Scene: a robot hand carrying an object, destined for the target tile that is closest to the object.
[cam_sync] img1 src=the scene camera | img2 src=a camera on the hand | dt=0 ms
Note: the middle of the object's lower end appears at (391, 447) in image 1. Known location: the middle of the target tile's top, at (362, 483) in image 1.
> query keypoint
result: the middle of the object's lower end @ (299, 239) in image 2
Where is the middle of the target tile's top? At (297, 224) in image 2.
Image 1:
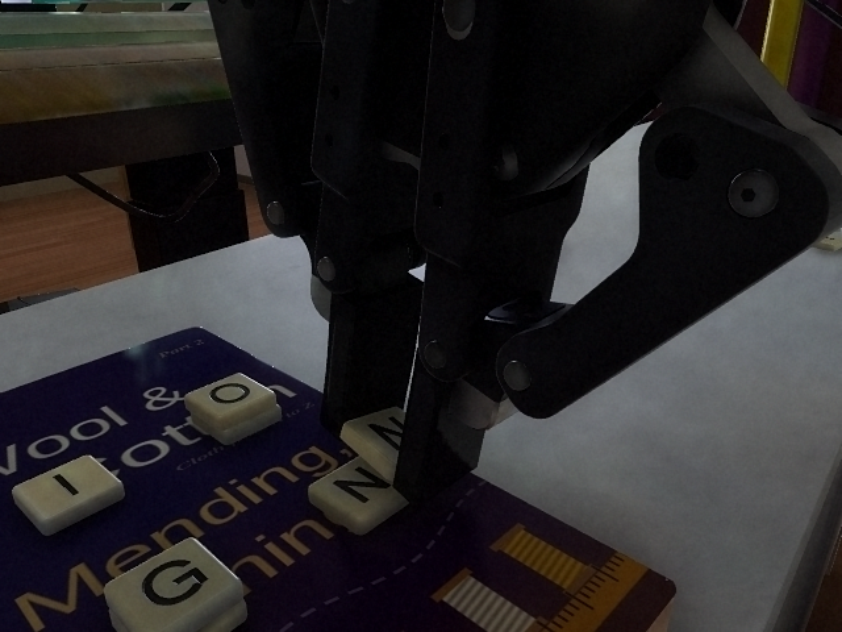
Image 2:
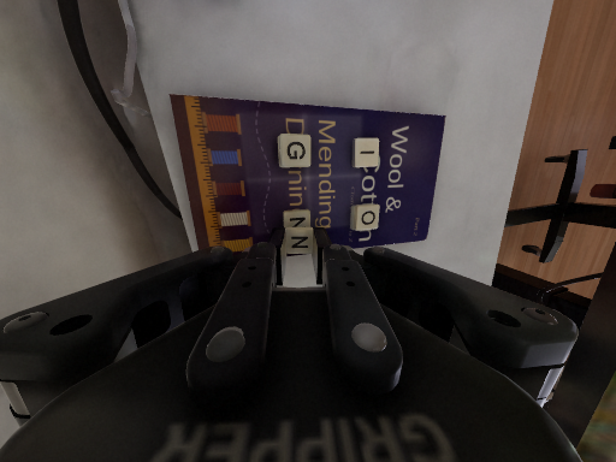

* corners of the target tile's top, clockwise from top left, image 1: (304, 485), (364, 450), (419, 482), (359, 522)
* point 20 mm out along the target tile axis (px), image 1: (358, 411)
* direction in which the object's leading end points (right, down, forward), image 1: [-0.27, 0.88, 0.40]
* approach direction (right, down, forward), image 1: [0.01, 0.92, 0.40]
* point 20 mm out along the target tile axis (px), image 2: (304, 231)
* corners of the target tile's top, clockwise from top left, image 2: (283, 211), (310, 209), (311, 235), (285, 238)
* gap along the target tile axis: 5 mm
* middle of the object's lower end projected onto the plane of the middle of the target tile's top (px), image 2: (298, 237)
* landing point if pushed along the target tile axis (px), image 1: (391, 466)
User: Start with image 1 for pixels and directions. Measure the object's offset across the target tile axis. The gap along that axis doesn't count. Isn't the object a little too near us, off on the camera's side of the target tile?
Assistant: No
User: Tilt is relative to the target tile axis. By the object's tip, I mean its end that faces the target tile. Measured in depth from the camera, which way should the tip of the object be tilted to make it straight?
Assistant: Toward the camera
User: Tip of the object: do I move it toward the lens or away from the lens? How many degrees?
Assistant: Toward the lens, 2.2°
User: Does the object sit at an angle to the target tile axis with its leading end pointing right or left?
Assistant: left
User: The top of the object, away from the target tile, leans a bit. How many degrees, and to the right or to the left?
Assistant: 16.0° to the right
